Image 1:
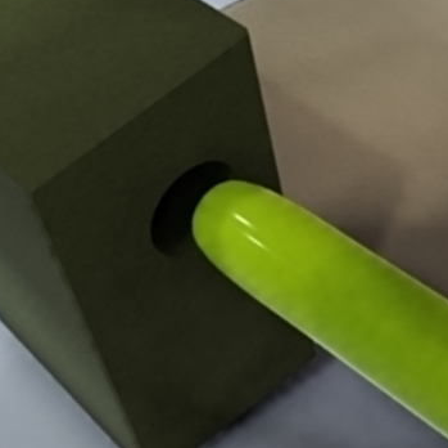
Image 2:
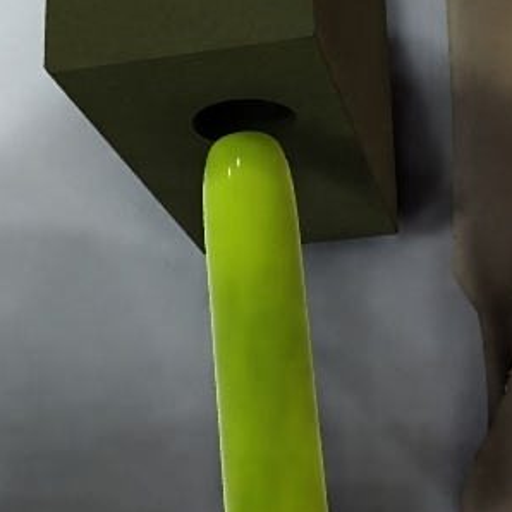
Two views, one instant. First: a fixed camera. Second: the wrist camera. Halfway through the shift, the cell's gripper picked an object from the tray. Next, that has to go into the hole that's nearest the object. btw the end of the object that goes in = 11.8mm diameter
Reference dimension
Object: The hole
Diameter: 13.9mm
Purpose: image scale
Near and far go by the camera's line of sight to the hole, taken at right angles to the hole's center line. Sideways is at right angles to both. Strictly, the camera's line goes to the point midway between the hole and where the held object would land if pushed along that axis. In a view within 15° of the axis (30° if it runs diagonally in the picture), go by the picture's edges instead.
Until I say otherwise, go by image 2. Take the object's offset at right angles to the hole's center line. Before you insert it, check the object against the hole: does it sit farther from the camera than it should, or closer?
Closer
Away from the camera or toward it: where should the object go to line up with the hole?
Away from it
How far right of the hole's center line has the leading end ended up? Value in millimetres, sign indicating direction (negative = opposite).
-0.3
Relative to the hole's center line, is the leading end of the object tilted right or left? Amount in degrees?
4° left
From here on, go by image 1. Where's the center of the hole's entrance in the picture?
x=194, y=209
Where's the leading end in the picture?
x=214, y=209
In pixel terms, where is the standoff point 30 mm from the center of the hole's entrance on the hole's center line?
x=365, y=345
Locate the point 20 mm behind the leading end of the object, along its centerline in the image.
x=336, y=291
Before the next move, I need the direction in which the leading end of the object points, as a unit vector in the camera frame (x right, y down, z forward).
[-0.56, -0.50, 0.66]
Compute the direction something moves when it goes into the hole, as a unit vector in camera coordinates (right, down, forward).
[-0.51, -0.54, 0.67]
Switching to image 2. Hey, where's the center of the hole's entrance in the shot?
x=245, y=123
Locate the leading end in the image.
x=244, y=142
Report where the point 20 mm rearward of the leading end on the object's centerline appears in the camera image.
x=257, y=291
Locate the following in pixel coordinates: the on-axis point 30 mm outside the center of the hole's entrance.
x=250, y=345
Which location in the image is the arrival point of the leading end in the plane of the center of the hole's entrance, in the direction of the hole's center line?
x=243, y=113
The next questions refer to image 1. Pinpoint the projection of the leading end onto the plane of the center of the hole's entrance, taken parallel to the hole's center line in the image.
x=193, y=192
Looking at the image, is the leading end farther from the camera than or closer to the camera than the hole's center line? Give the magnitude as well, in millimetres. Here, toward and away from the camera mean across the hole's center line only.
2.5 mm closer
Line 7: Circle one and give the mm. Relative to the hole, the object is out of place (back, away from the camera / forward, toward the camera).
Forward, toward the camera, 2.5 mm
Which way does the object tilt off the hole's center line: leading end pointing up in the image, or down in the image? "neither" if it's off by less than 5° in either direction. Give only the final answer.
neither
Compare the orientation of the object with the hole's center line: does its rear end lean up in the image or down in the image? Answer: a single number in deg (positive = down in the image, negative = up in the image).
-3
